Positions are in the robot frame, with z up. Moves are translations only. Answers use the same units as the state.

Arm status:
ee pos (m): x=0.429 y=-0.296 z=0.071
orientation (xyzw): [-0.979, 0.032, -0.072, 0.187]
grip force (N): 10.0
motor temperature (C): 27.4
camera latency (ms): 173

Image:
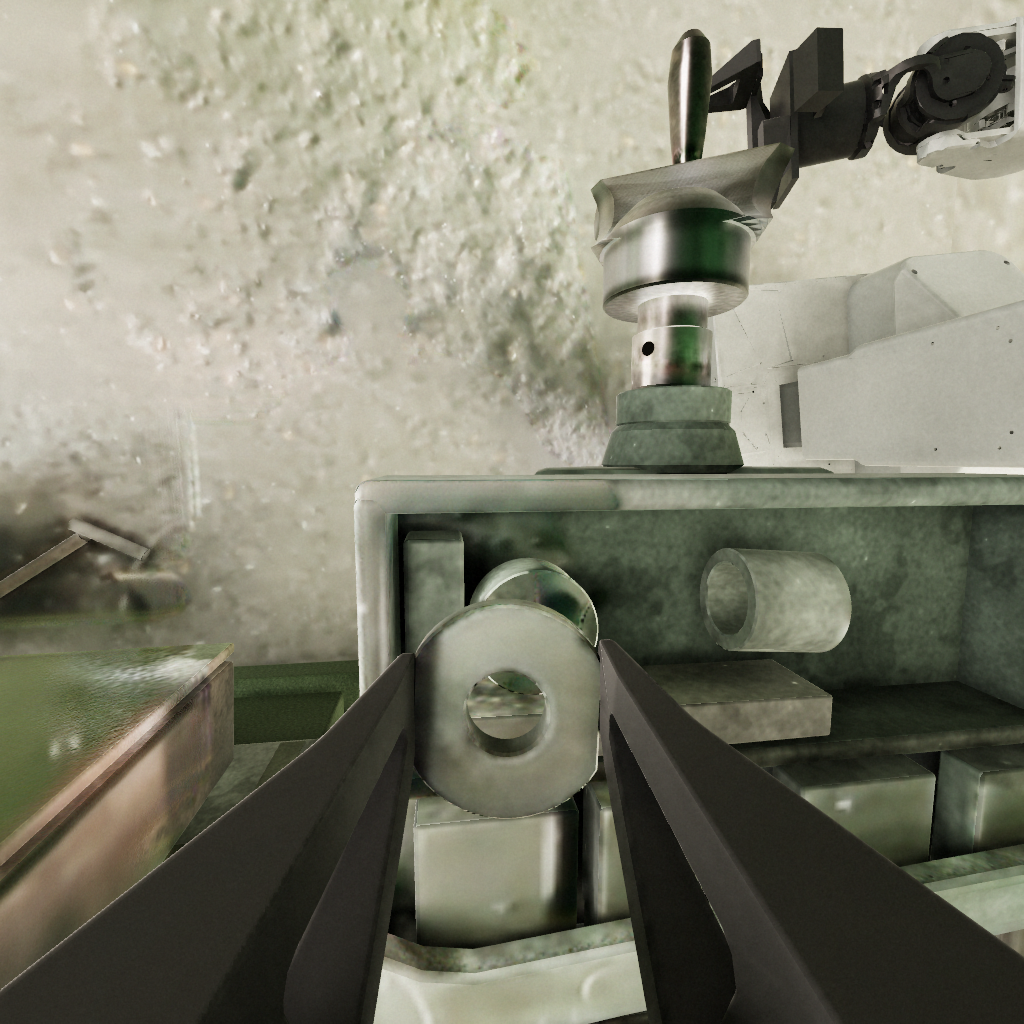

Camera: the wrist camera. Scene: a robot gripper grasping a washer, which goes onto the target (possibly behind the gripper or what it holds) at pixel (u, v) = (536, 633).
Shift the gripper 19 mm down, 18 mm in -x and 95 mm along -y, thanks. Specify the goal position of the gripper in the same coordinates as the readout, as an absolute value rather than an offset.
x=0.411 y=-0.391 z=0.052
